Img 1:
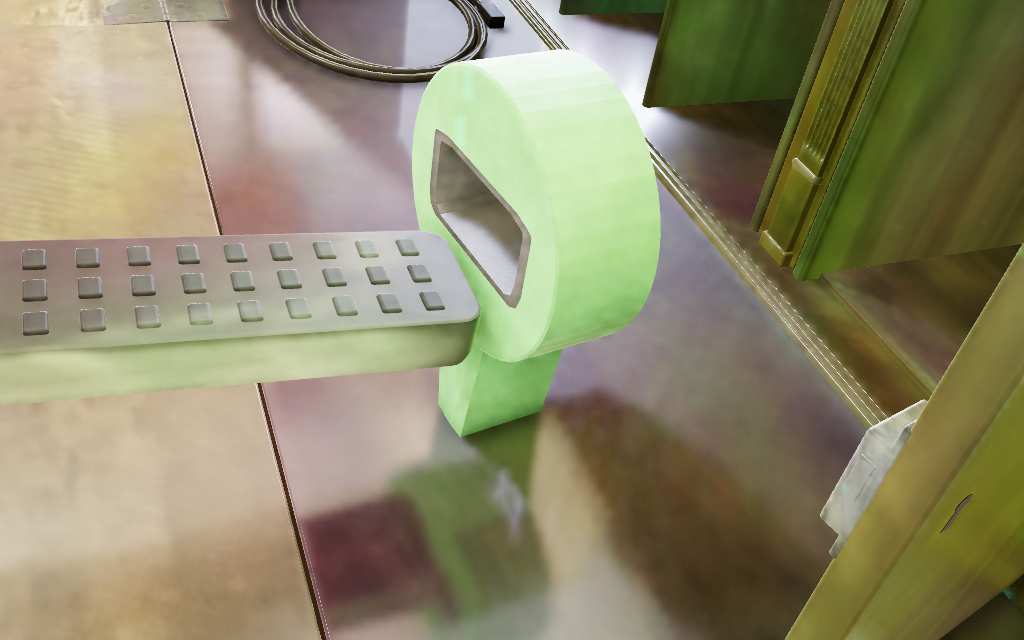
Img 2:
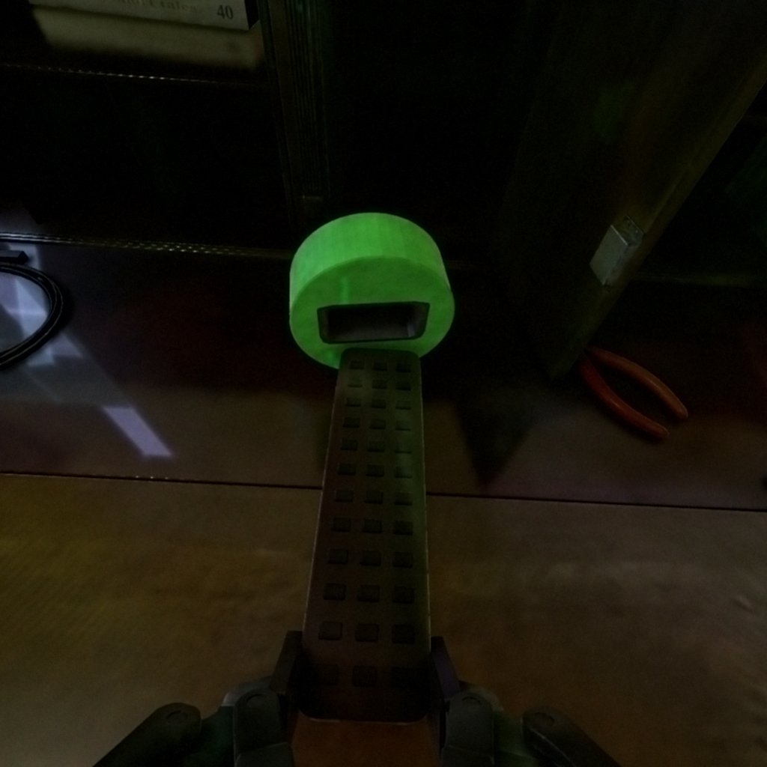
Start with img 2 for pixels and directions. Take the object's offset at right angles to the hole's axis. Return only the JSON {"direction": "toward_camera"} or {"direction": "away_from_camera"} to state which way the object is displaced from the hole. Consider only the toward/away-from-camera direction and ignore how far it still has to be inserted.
{"direction": "away_from_camera"}

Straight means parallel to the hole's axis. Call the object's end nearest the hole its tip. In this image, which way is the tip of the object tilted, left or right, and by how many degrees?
Right, 7.9 degrees

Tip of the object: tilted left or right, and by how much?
Right by 7.9°

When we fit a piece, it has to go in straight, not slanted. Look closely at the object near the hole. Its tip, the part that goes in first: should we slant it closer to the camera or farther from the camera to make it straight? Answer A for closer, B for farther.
A

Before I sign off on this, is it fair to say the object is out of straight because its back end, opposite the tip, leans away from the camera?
No

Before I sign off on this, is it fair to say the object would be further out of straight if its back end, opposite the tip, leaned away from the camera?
No

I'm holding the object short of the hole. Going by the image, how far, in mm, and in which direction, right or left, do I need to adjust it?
0.9 mm, left

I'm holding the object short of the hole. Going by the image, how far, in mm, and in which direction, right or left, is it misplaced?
0.9 mm, right

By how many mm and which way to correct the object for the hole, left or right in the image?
0.9 mm left
